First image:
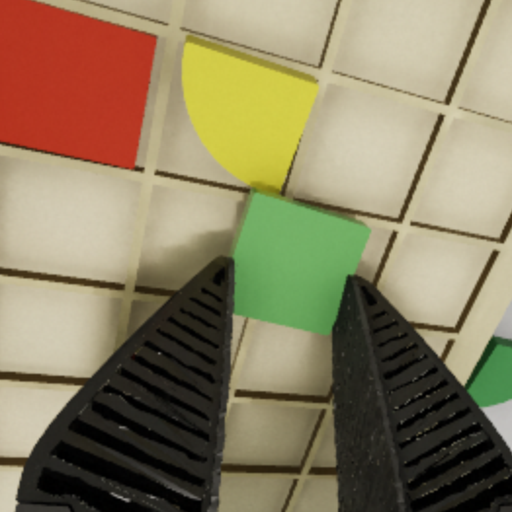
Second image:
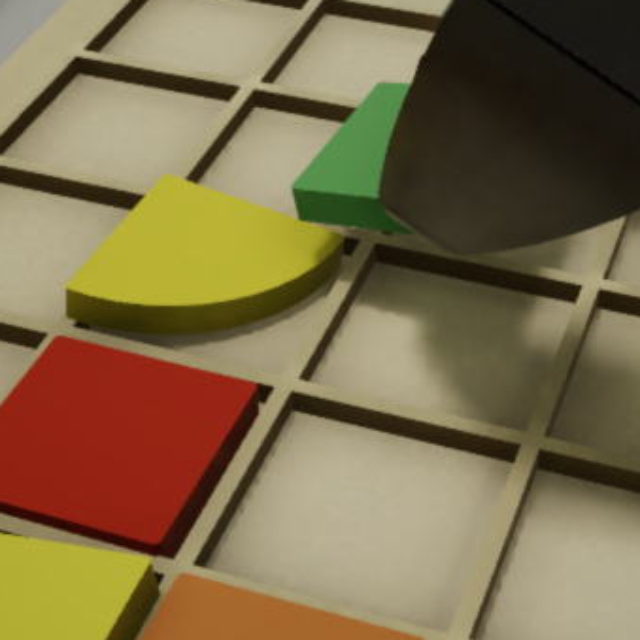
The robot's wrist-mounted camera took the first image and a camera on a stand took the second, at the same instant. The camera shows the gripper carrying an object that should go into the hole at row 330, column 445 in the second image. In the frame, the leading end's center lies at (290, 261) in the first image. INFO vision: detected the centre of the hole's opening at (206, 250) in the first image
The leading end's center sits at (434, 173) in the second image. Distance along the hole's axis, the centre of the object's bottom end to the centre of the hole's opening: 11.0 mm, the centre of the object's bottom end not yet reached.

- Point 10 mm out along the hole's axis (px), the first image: (207, 273)
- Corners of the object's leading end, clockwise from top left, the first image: (251, 186), (365, 222), (323, 326), (213, 300)
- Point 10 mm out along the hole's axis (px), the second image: (447, 266)
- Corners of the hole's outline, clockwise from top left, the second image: (375, 242), (584, 285), (526, 433), (295, 379)
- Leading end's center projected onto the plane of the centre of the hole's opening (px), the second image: (433, 242)
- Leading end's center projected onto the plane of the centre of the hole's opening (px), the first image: (282, 237)
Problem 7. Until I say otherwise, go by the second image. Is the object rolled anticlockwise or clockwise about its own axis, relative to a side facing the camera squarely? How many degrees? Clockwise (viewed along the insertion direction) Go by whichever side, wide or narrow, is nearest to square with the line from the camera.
29 deg clockwise
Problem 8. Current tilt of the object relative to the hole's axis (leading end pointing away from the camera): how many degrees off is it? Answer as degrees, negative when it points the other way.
-3
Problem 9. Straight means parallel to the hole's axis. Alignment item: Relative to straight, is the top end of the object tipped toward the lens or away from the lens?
The top end is tipped 3° away from the lens.
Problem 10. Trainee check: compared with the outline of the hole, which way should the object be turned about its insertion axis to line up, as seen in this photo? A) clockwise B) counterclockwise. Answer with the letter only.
B
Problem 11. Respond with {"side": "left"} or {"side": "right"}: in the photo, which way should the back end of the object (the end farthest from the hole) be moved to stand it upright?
{"side": "right"}
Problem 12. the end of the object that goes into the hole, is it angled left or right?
right
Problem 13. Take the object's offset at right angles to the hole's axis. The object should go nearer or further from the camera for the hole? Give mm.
Nearer, 18 mm.
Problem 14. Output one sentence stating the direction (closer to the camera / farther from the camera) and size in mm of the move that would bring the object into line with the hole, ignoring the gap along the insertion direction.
Move it 18 mm closer to the camera.
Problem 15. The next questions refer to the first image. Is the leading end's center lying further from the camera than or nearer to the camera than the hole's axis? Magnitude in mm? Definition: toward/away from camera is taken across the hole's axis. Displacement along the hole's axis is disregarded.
0 mm
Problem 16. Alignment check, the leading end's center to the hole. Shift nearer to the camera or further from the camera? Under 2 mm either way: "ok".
ok
